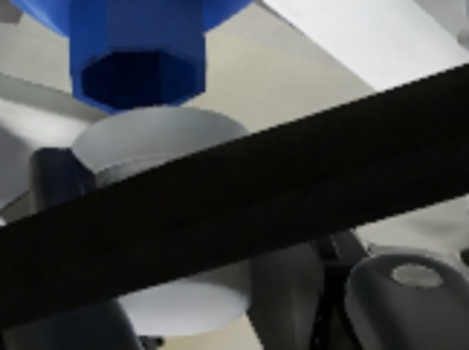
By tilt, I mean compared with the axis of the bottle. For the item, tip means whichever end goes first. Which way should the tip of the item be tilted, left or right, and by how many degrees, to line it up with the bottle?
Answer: Right, 2 degrees
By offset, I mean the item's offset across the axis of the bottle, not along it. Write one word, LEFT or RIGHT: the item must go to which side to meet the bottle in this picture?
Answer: LEFT
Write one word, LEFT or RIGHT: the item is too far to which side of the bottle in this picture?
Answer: RIGHT
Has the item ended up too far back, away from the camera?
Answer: Yes
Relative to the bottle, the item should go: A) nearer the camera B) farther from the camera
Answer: A
